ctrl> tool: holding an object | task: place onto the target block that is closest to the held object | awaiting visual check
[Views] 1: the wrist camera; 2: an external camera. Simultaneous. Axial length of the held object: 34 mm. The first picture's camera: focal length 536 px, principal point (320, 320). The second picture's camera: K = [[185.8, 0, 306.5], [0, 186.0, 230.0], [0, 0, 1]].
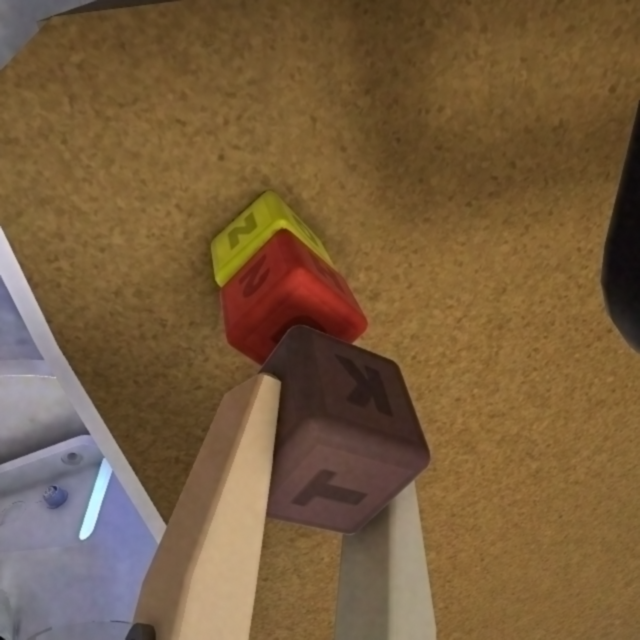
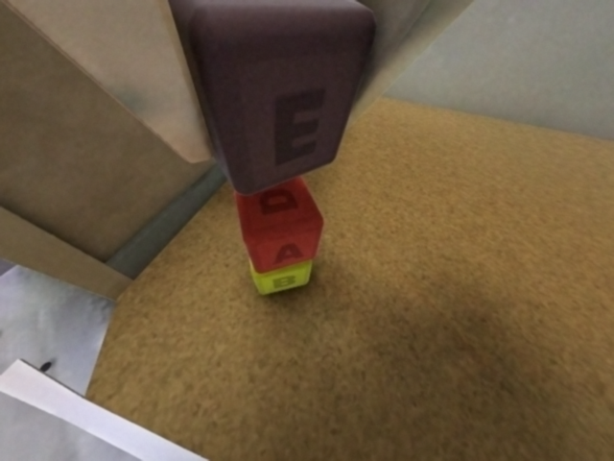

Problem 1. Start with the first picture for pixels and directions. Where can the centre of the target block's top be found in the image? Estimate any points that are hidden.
(300, 336)
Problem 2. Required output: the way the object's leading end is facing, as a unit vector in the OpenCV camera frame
[-0.14, -0.63, 0.77]
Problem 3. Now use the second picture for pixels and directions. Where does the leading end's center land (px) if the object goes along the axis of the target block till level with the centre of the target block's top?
(273, 200)
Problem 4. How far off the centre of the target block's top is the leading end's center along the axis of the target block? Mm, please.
23.9 mm
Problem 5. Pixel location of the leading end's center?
(267, 148)
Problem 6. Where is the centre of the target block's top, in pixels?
(276, 200)
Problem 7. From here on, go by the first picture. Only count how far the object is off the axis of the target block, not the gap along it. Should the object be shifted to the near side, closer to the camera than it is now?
No
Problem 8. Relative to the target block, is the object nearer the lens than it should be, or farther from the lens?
Nearer
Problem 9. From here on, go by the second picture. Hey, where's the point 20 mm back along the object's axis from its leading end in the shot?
(263, 76)
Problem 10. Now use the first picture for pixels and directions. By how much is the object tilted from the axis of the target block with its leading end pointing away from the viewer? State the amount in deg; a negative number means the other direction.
-5
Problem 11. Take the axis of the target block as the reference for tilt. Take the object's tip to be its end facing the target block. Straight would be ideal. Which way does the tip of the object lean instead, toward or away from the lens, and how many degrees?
Toward the lens, 5°
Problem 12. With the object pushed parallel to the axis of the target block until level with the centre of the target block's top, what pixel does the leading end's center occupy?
(298, 332)
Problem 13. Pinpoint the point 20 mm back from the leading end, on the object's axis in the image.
(326, 439)
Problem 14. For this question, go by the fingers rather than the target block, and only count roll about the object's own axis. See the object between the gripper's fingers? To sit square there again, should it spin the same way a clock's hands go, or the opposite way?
It should spin the same way as a clock's hands, by 6°.
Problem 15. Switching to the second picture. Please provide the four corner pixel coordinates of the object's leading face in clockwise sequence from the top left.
(198, 131), (284, 111), (335, 164), (242, 202)
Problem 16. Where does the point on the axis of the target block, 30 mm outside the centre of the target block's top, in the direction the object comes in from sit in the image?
(270, 130)
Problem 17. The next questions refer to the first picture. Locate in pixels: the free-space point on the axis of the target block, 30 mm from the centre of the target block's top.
(322, 399)
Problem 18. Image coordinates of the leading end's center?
(315, 381)
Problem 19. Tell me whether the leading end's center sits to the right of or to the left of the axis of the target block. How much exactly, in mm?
0.3 mm left
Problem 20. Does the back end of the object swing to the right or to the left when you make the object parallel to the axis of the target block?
Right
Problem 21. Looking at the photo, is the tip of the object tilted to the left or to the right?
To the right.
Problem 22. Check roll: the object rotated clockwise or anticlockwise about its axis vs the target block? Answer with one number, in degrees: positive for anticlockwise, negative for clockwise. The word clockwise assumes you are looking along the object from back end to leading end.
15
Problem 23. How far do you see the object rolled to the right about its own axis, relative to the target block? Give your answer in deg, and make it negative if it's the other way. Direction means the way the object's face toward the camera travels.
-15
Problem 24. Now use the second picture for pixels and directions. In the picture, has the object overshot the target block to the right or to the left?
It has overshot to the left.
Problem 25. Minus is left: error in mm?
-1.6 mm
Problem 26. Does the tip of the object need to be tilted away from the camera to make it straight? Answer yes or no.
no
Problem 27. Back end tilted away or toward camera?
toward
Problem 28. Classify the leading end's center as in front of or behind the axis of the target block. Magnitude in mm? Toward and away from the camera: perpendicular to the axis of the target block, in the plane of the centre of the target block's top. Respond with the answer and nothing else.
0.3 mm behind
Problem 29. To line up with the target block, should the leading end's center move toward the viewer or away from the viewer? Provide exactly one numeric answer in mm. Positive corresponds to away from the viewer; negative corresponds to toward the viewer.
-0.3
